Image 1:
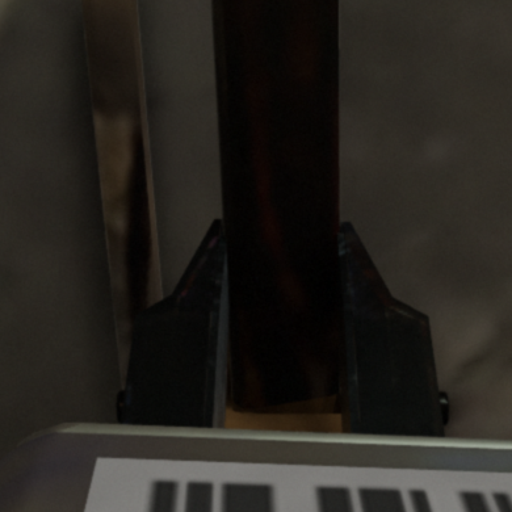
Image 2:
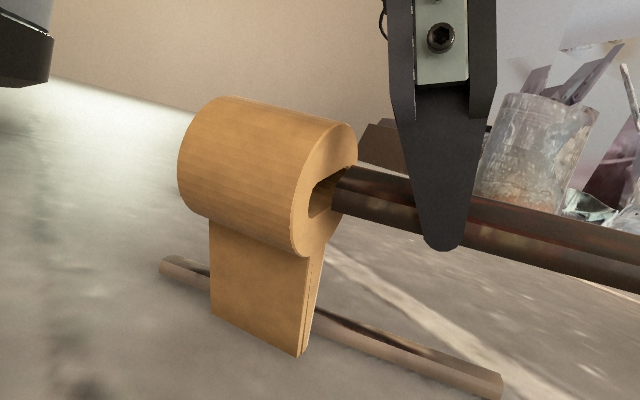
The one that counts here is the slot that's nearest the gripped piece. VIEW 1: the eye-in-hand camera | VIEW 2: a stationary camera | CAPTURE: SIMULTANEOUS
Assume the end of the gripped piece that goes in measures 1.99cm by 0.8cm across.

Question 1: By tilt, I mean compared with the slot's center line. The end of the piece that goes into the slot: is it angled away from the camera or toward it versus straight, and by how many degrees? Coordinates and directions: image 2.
Toward the camera, 10°

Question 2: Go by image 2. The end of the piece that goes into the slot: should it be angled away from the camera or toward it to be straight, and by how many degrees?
Away from the camera, 10°

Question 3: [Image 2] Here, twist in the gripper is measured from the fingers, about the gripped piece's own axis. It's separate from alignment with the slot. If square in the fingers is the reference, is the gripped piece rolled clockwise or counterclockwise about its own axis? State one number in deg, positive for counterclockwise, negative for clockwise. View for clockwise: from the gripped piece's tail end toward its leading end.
17

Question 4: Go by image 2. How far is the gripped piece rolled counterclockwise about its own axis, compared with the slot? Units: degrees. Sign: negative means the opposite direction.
1

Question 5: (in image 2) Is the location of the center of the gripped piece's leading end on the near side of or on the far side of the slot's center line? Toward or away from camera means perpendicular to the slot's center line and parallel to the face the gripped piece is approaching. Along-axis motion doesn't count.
Far side

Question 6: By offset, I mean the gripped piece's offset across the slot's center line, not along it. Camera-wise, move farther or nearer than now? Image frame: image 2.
Nearer

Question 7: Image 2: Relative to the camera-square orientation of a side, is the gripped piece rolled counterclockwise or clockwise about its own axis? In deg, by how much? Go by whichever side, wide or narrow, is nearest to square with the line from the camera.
Counterclockwise, 23 deg
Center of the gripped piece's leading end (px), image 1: (286, 392)
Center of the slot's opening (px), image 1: (292, 400)
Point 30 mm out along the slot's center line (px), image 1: (319, 248)
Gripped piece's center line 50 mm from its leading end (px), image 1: (279, 119)
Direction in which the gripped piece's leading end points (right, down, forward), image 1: [0.02, 0.88, 0.47]
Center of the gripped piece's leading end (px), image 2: (342, 186)
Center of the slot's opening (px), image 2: (328, 192)
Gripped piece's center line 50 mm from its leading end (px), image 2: (543, 238)
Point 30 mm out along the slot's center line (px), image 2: (440, 228)
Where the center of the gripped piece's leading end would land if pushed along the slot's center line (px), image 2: (333, 183)
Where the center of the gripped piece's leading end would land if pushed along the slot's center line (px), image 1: (284, 405)
